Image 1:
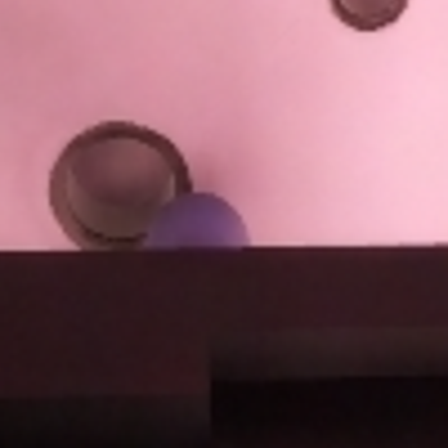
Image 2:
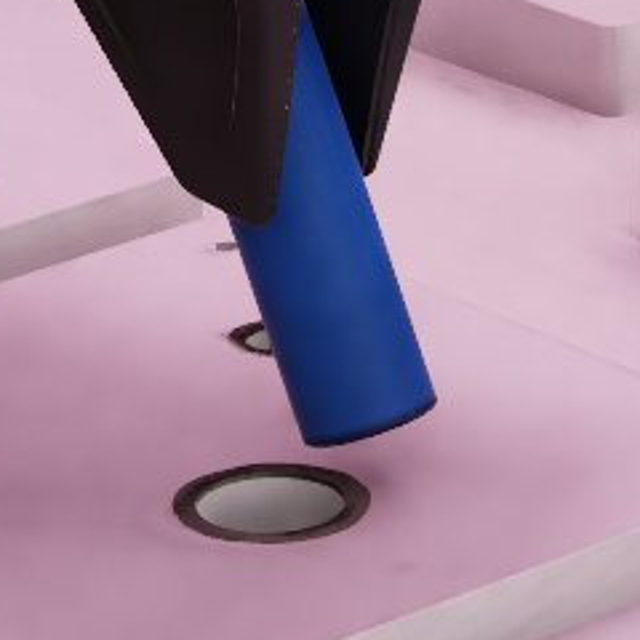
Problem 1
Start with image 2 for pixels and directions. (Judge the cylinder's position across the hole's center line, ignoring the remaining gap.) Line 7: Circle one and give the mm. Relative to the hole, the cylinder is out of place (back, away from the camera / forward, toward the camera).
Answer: Back, away from the camera, 5.2 mm
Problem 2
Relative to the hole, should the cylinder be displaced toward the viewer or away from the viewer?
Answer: Toward the viewer
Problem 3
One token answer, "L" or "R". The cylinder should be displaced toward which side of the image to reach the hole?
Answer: L
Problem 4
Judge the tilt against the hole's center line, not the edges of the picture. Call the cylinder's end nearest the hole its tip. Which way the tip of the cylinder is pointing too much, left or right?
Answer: It points too much to the right.
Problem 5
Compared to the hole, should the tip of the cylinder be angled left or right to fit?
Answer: Left.
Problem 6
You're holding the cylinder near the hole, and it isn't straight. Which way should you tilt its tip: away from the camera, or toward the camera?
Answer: away
